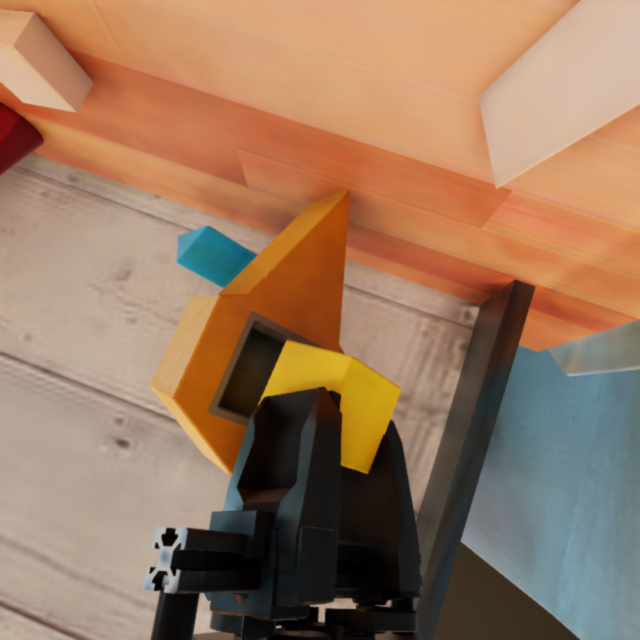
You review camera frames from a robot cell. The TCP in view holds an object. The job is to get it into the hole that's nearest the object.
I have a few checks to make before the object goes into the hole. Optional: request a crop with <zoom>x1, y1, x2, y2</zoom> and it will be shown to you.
<zoom>160, 280, 410, 530</zoom>
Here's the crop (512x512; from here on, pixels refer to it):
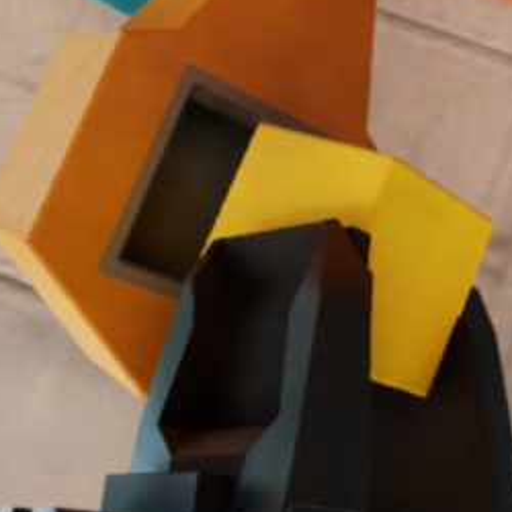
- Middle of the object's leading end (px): [280, 233]
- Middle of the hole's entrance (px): [234, 203]
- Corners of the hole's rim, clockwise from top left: [193, 80], [334, 153], [271, 317], [116, 261]
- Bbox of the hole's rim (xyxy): [116, 80, 334, 317]
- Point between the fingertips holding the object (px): [351, 260]
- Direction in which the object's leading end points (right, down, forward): [-0.71, -0.13, 0.69]
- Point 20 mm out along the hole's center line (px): [293, 219]
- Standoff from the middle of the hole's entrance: 17.0 mm
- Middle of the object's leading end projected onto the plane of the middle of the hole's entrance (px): [230, 218]
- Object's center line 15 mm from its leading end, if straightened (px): [332, 249]

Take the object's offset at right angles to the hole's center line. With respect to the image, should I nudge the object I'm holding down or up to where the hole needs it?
up

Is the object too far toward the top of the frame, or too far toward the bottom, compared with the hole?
Too far toward the bottom

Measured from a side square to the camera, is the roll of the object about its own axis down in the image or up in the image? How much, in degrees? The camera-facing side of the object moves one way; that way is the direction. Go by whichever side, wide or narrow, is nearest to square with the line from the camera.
3° up

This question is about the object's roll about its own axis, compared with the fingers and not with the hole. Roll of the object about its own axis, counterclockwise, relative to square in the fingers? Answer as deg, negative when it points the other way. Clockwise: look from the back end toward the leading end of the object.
0

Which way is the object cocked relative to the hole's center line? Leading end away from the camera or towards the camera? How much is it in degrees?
12° towards

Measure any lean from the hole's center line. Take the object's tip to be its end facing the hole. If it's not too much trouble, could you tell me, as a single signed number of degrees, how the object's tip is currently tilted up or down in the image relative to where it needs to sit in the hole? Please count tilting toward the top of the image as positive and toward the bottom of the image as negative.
+3°
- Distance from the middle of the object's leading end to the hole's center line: 2.8 mm
